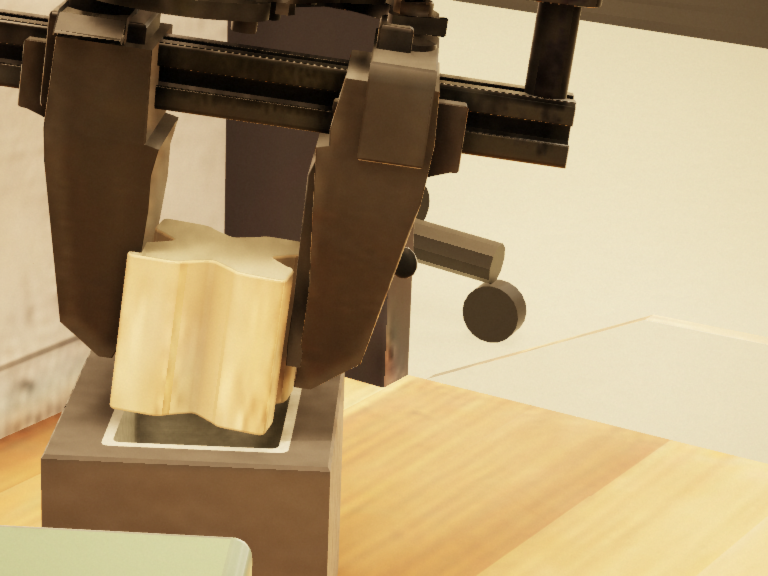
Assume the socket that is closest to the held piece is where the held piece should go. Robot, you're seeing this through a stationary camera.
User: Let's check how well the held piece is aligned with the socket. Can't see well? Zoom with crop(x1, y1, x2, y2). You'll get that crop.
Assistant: crop(40, 160, 360, 480)
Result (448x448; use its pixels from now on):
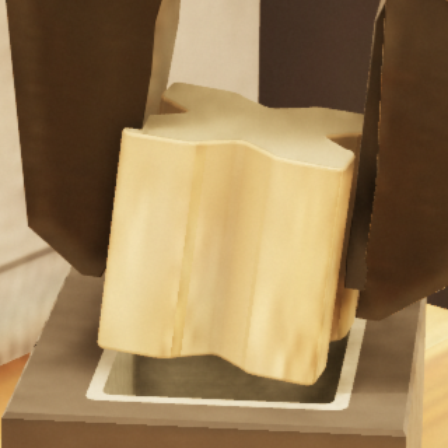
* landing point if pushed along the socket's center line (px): (228,357)

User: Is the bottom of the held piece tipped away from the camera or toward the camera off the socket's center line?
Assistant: toward

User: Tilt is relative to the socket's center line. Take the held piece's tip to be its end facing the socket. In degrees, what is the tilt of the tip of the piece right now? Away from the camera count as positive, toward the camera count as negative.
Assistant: -2°

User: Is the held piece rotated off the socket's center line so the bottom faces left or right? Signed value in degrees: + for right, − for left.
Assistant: -6

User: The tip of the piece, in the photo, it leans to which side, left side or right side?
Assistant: left
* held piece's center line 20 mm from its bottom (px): (251,165)
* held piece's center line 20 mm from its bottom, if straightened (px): (231,165)
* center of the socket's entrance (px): (231,356)
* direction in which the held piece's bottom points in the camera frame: [-0.14, 0.95, 0.27]
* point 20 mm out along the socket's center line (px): (233,188)

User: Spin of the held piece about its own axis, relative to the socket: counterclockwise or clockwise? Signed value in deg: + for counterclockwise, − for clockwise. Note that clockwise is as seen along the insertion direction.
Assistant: -6

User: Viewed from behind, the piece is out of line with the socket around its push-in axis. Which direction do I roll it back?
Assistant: Counterclockwise
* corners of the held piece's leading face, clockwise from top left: (148,284), (355,322), (315,388), (94,347)
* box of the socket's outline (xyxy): [101, 311, 352, 405]
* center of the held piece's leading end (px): (229,334)
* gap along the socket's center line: 2.8 mm

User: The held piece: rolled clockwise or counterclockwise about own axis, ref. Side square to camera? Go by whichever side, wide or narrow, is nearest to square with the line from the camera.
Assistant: clockwise
